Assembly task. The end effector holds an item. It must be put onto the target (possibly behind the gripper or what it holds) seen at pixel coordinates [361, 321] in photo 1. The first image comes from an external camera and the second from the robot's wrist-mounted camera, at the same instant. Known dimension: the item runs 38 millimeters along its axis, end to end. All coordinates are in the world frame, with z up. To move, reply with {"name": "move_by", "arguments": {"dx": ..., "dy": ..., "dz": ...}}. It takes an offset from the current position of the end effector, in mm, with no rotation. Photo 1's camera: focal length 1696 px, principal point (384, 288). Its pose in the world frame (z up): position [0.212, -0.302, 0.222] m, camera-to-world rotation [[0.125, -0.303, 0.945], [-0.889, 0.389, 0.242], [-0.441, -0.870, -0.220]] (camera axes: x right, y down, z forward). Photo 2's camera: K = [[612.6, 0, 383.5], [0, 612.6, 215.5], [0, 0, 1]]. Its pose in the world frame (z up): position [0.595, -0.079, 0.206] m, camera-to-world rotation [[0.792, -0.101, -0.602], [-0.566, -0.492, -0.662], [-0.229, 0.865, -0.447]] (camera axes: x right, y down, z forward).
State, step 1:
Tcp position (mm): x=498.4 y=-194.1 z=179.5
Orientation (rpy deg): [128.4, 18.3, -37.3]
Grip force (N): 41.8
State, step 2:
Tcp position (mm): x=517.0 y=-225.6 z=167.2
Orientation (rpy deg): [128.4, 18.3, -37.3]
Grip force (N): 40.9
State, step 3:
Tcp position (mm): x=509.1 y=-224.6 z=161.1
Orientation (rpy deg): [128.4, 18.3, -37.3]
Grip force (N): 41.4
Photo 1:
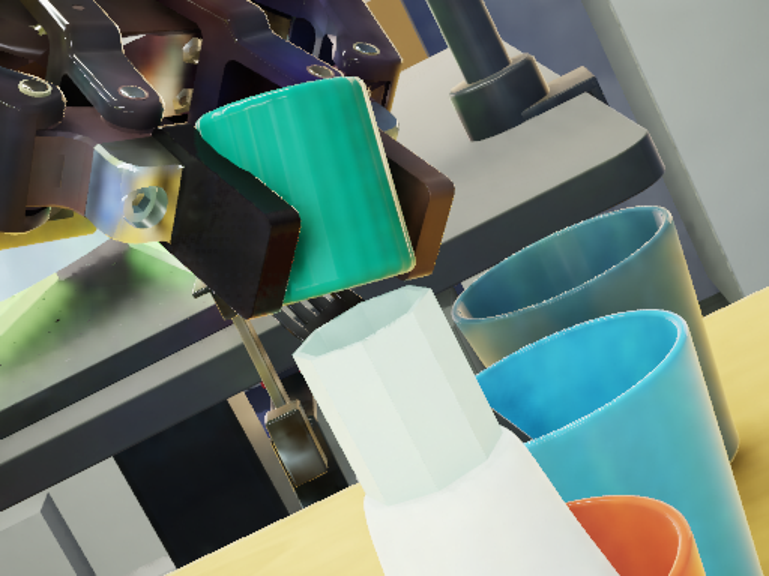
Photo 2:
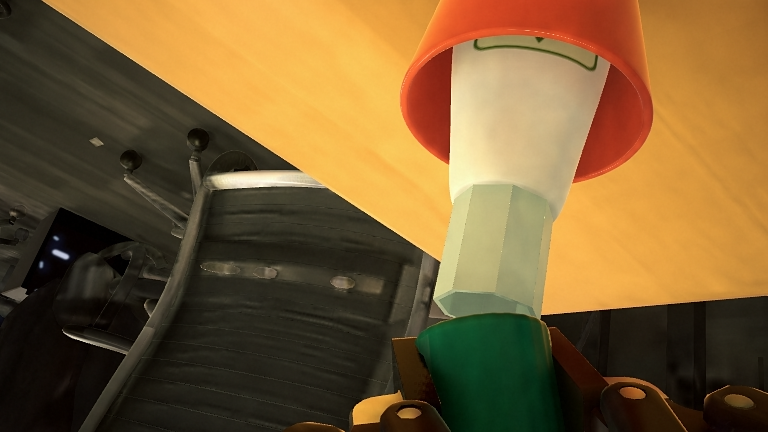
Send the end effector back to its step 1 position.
{"name": "move_by", "arguments": {"dx": -10.7, "dy": 30.5, "dz": 18.4}}
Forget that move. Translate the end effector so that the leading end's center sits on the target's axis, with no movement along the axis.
{"name": "move_by", "arguments": {"dx": -1.3, "dy": -3.2, "dz": 0.0}}
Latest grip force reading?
41.4 N
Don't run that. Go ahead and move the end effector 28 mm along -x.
{"name": "move_by", "arguments": {"dx": -28.0, "dy": 0.0, "dz": 0.0}}
